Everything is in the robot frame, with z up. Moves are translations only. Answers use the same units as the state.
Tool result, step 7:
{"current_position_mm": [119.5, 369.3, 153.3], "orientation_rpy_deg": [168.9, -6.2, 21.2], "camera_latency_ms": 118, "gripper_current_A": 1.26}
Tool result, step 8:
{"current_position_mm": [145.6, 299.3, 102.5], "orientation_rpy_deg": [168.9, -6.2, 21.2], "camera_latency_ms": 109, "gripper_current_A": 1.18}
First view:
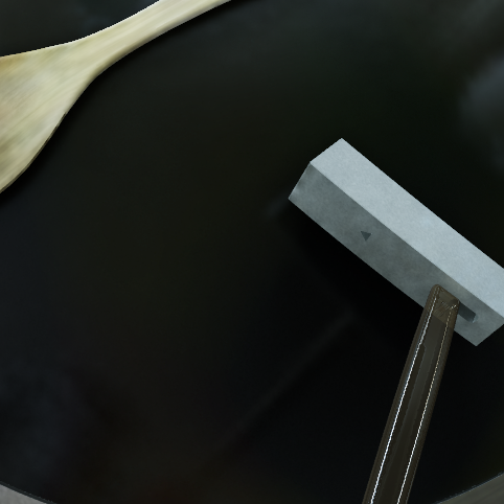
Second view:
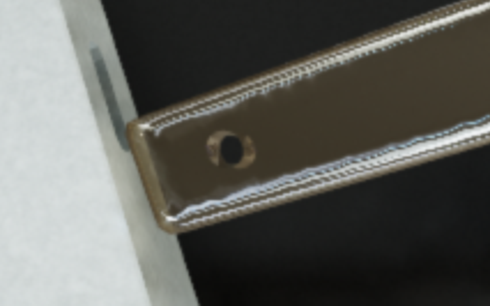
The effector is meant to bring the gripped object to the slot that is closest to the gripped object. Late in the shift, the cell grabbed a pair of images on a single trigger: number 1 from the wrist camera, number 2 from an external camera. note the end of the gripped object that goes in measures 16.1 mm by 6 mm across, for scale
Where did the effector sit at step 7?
[119.5, 369.3, 153.3]
